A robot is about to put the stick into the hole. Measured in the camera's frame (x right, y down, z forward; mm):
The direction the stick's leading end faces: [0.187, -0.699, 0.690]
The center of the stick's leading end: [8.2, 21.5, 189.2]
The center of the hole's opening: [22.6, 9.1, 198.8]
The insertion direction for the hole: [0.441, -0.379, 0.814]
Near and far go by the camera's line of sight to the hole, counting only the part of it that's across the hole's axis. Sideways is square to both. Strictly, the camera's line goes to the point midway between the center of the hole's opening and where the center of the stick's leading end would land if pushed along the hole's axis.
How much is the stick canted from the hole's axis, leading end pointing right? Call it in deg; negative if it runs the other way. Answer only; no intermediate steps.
-23

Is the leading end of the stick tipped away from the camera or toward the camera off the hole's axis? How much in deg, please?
10° toward

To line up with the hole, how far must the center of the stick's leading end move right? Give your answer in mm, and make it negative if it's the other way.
1.9

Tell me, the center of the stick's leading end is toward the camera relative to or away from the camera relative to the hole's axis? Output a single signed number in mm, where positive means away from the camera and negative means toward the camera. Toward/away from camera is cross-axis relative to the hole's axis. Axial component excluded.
9.7
